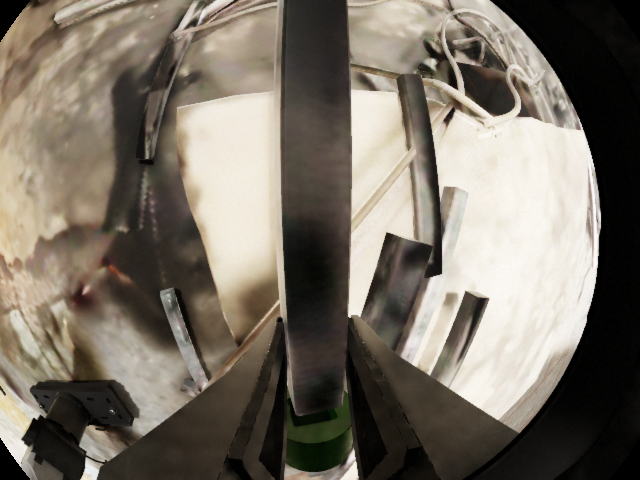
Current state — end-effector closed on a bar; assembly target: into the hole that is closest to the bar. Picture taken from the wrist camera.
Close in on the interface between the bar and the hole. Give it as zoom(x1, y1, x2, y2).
zoom(160, 230, 400, 470)
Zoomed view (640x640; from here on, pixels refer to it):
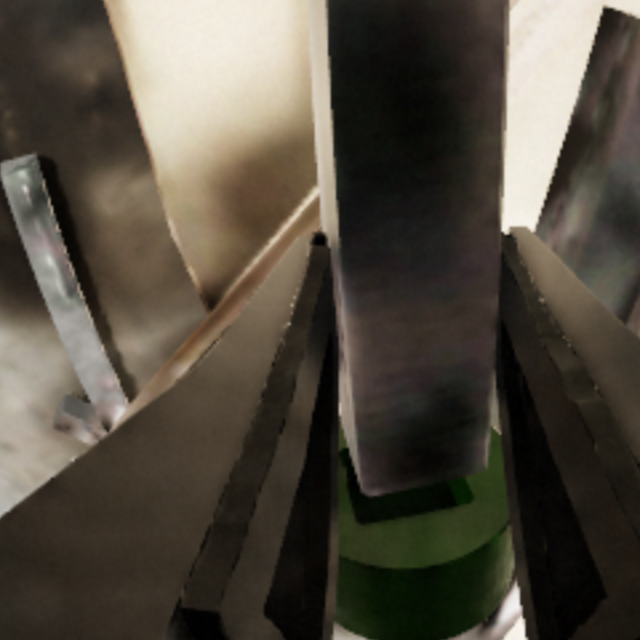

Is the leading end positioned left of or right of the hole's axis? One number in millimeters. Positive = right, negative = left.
1.6

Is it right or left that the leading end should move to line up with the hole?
Left

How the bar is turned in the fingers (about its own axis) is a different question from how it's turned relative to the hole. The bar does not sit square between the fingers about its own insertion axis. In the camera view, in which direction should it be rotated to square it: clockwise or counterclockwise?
Clockwise

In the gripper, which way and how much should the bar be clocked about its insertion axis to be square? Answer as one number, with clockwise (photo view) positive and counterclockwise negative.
14°

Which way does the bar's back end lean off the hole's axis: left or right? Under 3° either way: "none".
none

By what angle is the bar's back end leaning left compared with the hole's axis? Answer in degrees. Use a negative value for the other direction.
0

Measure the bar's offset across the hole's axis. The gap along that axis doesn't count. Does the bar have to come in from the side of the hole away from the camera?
No

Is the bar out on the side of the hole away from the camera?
No

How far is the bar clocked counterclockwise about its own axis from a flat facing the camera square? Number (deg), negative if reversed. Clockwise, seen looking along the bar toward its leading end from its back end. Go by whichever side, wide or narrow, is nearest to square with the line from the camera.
14

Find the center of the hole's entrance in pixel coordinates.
(404, 475)

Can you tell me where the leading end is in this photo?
(411, 444)

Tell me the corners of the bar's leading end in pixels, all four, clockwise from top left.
(339, 417), (452, 396), (489, 470), (363, 498)

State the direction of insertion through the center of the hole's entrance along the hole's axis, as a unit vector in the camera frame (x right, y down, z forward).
[0.01, 0.97, 0.23]

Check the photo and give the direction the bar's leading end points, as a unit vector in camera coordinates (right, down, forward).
[0.01, 0.97, 0.24]

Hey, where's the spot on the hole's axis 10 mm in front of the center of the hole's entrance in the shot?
(402, 442)

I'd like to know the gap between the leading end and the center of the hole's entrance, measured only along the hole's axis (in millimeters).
14.5 mm

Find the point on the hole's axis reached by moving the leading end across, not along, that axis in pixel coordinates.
(401, 426)
